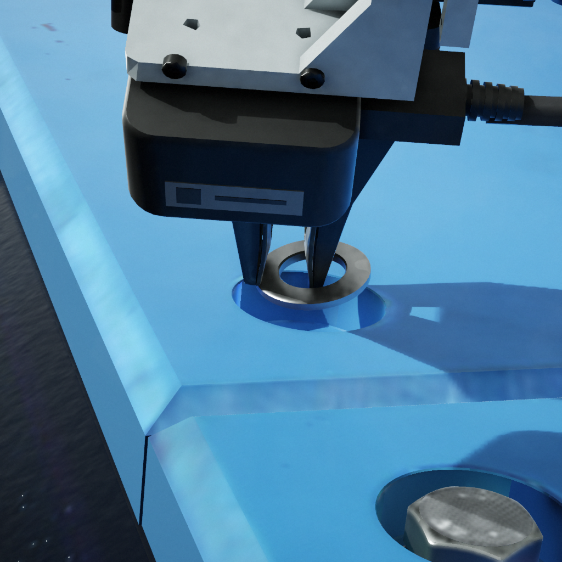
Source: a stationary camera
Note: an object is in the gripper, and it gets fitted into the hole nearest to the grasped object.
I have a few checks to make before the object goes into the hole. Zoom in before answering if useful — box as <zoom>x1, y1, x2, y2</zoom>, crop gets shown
<zoom>190, 140, 460, 410</zoom>
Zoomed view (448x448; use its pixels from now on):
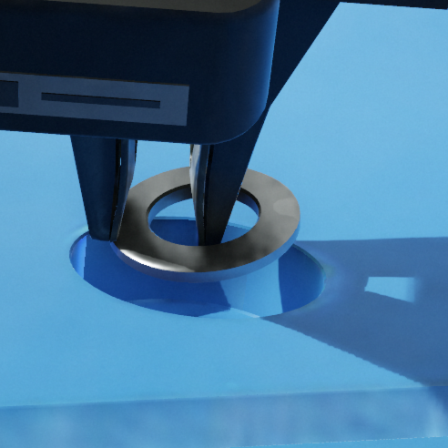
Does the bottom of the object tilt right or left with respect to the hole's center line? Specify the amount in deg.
9° right
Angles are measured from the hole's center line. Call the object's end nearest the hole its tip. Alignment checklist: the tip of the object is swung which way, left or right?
right
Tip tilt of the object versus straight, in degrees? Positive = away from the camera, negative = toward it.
+13°
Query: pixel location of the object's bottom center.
(204, 228)
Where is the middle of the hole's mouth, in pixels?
(197, 265)
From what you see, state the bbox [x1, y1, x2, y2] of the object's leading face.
[108, 176, 300, 283]
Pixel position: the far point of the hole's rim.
(203, 218)
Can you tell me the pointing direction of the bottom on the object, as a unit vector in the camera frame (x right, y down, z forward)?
[0.08, 0.83, 0.56]
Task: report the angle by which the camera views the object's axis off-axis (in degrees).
56
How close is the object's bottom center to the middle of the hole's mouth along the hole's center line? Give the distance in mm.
6.5 mm
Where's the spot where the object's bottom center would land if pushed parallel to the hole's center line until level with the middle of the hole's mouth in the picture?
(200, 266)
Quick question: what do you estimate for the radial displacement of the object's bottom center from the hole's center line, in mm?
0.6
